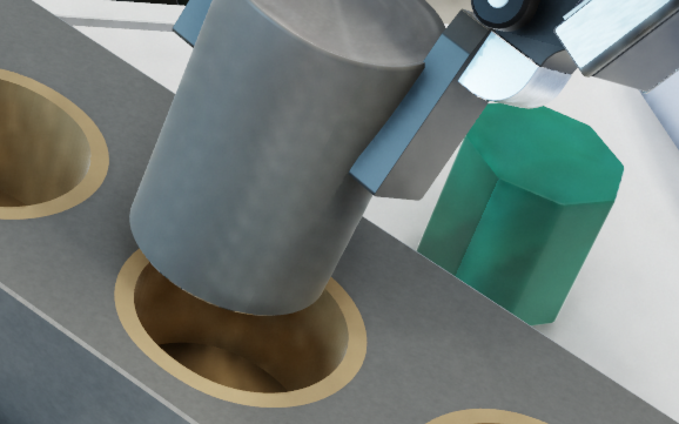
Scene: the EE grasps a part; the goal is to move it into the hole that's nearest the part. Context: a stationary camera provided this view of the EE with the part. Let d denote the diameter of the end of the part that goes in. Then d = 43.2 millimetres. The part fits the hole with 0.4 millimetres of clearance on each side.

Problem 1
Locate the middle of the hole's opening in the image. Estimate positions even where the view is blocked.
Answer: (242, 314)

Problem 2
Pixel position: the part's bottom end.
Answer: (227, 248)

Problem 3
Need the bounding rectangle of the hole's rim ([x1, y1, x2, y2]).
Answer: [133, 240, 348, 392]

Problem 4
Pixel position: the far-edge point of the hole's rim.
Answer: (264, 249)

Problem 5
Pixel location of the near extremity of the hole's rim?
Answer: (218, 385)

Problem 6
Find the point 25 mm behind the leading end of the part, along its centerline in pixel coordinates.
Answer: (271, 152)

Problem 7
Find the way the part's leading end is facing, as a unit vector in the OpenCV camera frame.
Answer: [-0.37, 0.76, 0.53]

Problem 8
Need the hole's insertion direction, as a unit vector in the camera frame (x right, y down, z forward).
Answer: [-0.28, 0.75, 0.60]

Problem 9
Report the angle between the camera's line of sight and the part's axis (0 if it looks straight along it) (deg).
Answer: 56

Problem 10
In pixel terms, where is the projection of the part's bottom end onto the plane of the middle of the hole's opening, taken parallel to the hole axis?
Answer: (222, 264)

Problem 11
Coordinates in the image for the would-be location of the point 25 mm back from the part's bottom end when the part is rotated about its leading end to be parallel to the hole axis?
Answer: (260, 154)

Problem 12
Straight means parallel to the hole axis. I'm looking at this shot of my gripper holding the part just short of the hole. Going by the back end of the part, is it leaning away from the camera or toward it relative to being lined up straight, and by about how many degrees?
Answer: Away from the camera, 5°

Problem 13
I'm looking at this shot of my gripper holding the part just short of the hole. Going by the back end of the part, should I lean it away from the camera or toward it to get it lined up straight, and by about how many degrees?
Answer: Toward the camera, 5°

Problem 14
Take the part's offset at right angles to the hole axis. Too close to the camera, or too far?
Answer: Too far.

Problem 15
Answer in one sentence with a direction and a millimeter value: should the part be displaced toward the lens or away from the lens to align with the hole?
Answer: It should be displaced 12.7 mm toward the lens.

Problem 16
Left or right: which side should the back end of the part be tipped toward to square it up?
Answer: Left

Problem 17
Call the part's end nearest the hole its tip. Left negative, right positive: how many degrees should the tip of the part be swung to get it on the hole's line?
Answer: 5°
